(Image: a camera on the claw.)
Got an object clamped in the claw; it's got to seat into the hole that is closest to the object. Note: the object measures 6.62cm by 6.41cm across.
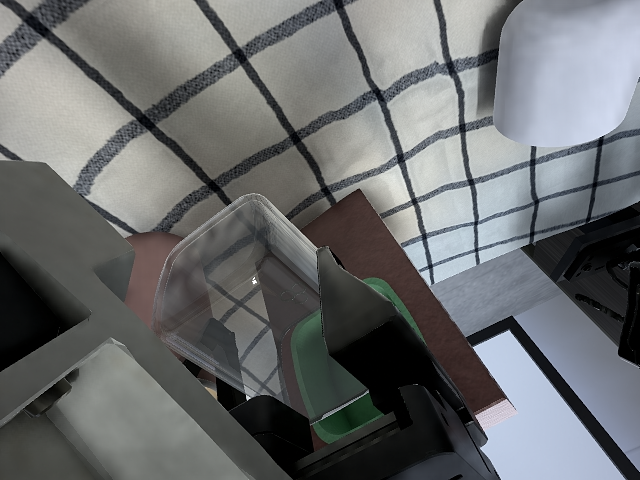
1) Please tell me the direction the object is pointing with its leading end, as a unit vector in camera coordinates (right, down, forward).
[0.54, 0.61, 0.59]
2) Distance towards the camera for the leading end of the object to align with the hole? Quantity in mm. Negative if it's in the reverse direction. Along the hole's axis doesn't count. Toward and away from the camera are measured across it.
8.9
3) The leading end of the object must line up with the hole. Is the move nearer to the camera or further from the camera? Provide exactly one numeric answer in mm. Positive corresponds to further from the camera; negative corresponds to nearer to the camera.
-8.9
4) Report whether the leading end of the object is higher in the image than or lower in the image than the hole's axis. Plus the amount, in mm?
Lower, 4.7 mm
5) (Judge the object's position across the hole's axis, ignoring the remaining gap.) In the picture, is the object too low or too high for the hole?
It's too low in the picture.
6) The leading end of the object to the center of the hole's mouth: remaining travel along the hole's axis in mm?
9.6 mm
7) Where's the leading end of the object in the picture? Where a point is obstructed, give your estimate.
[328, 350]
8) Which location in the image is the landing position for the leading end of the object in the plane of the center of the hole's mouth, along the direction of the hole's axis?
[337, 354]
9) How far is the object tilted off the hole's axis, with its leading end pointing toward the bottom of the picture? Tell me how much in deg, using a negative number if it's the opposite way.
8
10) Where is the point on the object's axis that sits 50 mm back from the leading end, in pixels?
[272, 306]
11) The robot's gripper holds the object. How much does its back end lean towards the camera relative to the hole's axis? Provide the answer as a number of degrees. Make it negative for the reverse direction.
-7
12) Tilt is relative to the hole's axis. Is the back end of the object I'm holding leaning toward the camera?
No.
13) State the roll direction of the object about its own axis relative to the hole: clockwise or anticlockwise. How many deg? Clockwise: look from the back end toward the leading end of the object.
Anticlockwise, 1°
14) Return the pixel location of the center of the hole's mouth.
[353, 353]
